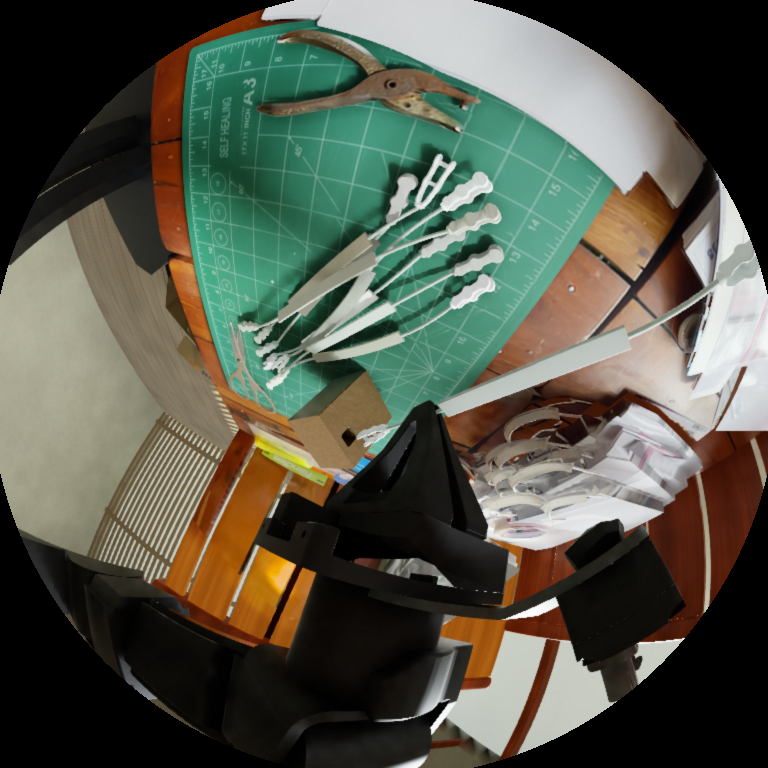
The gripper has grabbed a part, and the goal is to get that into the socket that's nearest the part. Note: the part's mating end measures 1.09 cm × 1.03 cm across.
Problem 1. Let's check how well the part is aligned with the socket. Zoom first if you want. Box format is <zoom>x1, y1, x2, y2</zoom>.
<zoom>300, 390, 400, 490</zoom>
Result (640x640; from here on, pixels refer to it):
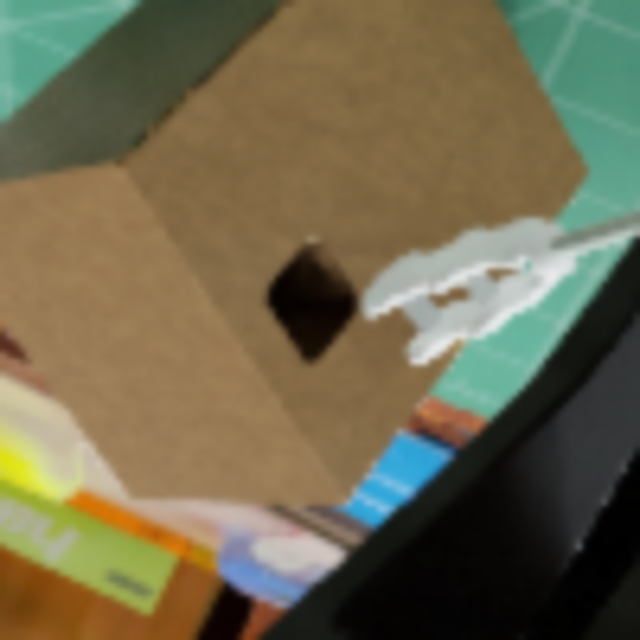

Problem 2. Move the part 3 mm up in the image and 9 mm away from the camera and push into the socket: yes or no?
No. Swing the part's rear end 9° down in the image and 15° away from the camera, pivoting on its leading end. Then make that move, and push it straight in.

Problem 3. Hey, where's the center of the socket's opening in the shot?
[313, 299]

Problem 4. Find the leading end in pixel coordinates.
[400, 313]

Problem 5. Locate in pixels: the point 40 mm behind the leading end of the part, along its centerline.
[601, 236]

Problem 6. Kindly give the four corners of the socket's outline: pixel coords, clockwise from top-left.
[316, 230], [363, 305], [310, 369], [260, 294]

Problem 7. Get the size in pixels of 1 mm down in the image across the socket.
7.6

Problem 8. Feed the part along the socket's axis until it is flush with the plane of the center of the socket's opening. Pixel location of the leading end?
[265, 324]
